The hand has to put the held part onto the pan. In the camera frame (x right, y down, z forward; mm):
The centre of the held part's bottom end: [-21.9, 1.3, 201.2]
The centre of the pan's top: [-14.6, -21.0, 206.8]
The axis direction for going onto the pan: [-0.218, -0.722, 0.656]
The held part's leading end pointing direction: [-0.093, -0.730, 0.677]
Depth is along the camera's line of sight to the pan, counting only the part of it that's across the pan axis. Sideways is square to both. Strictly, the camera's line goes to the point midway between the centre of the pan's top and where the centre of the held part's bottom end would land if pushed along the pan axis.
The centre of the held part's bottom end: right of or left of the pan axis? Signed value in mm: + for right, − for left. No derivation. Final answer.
-12.5
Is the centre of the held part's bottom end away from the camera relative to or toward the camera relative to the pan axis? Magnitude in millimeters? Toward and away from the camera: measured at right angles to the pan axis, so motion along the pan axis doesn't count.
away, 9.7 mm
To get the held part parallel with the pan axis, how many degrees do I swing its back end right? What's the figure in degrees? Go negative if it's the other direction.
+7
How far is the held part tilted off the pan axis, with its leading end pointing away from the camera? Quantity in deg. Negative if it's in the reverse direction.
+1
